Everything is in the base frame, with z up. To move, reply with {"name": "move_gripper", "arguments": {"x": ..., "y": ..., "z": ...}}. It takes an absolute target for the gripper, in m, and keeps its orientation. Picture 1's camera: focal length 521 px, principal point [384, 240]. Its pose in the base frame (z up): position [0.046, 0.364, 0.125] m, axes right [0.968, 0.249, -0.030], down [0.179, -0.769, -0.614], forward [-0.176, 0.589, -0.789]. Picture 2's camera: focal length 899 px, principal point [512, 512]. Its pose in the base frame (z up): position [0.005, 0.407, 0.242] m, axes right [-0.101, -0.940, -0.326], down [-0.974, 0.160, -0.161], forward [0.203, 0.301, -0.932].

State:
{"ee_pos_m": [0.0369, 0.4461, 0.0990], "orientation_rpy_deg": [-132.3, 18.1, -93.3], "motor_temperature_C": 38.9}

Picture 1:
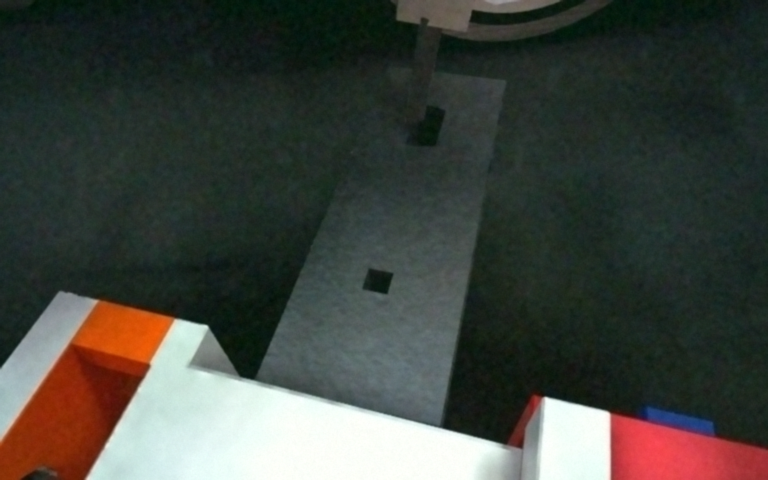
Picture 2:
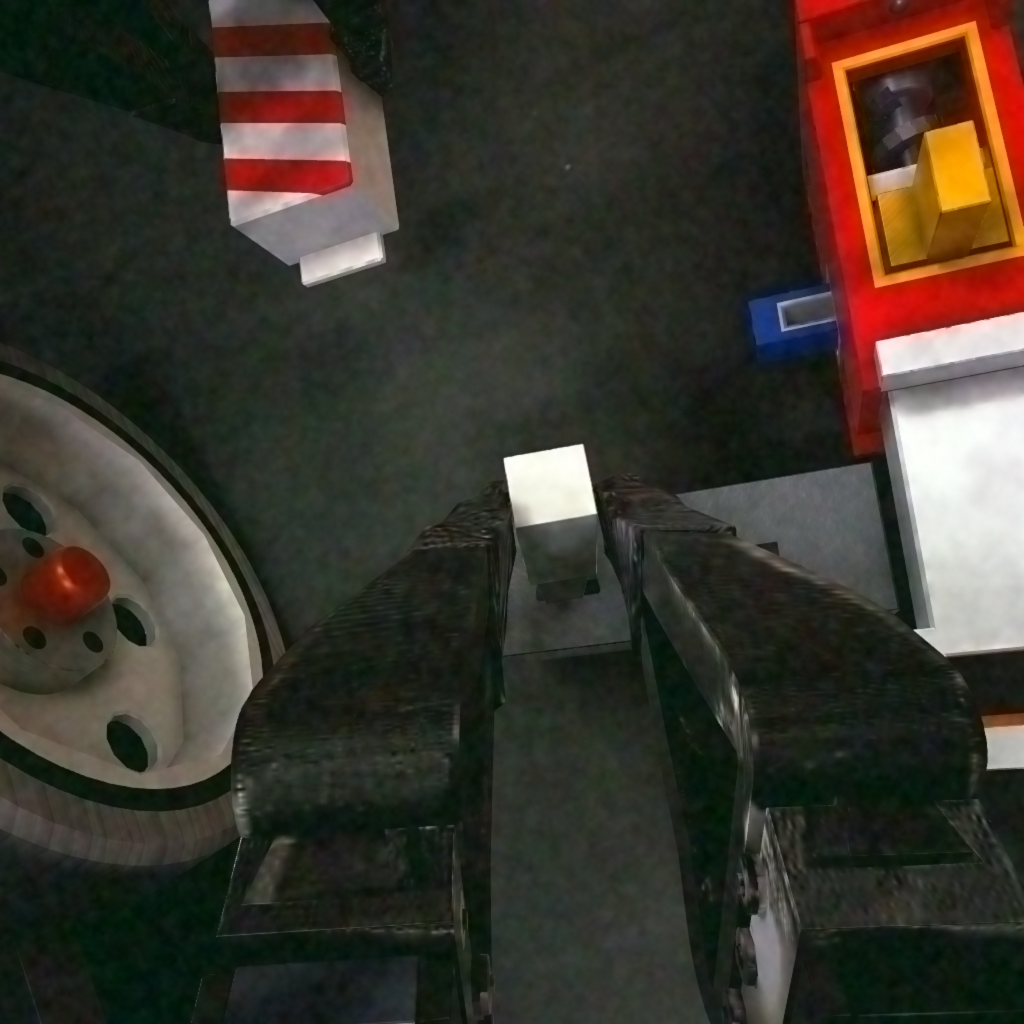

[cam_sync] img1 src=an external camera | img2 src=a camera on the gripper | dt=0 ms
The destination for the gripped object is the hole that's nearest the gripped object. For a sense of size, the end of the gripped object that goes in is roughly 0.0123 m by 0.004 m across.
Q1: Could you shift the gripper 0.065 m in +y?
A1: {"name": "move_gripper", "arguments": {"x": 0.0369, "y": 0.5111, "z": 0.0990}}
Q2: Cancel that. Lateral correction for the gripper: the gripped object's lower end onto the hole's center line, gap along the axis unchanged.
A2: {"name": "move_gripper", "arguments": {"x": 0.0395, "y": 0.4462, "z": 0.0990}}
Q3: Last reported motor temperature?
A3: 38.9 C
